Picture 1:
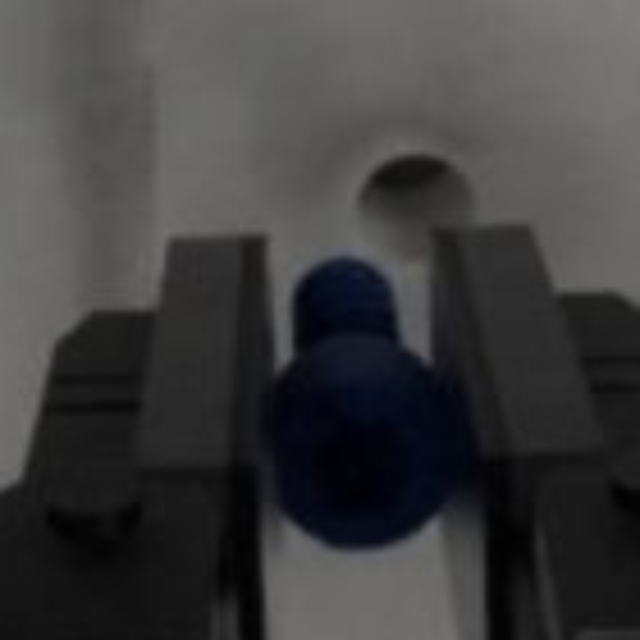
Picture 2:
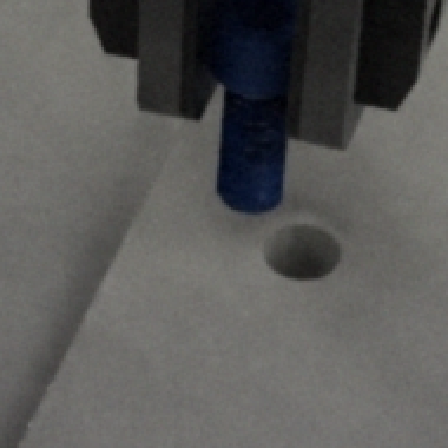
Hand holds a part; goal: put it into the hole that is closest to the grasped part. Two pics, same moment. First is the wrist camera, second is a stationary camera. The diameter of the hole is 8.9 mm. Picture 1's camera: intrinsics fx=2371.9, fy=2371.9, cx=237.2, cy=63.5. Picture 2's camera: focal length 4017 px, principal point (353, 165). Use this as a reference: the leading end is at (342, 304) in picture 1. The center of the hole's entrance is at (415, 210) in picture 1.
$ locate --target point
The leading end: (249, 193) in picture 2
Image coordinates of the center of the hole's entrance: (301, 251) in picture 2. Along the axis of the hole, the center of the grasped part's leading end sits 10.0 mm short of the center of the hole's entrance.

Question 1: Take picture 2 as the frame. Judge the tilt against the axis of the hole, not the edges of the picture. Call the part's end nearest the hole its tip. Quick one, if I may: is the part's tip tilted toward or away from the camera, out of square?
Toward
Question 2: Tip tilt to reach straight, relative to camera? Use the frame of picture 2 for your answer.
4.7° away from the camera.
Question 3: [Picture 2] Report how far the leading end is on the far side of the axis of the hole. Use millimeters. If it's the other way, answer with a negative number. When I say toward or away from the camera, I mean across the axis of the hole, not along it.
-1.3
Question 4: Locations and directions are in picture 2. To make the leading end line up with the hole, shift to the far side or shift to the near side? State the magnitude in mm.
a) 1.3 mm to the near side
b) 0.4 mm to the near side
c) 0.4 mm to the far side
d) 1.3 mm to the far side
d
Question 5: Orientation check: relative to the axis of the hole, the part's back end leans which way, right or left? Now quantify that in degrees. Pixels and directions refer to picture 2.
0.6° right
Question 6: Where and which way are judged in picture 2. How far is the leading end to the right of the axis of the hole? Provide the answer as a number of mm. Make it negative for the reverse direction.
-6.7
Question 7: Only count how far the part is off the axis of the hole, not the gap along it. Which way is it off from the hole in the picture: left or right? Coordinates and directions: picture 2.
Left
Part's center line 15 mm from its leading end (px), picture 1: (353, 390)
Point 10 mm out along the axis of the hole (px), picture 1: (426, 268)
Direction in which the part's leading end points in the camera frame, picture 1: [-0.01, -0.30, 0.96]
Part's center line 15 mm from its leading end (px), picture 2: (258, 92)
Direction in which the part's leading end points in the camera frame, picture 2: [-0.09, 0.78, 0.63]
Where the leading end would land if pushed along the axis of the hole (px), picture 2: (244, 253)
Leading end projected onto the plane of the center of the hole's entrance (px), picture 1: (335, 245)
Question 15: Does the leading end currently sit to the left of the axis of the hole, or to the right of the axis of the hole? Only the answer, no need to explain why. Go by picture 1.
Left
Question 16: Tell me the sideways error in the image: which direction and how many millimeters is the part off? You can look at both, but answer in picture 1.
Left, 6.6 mm
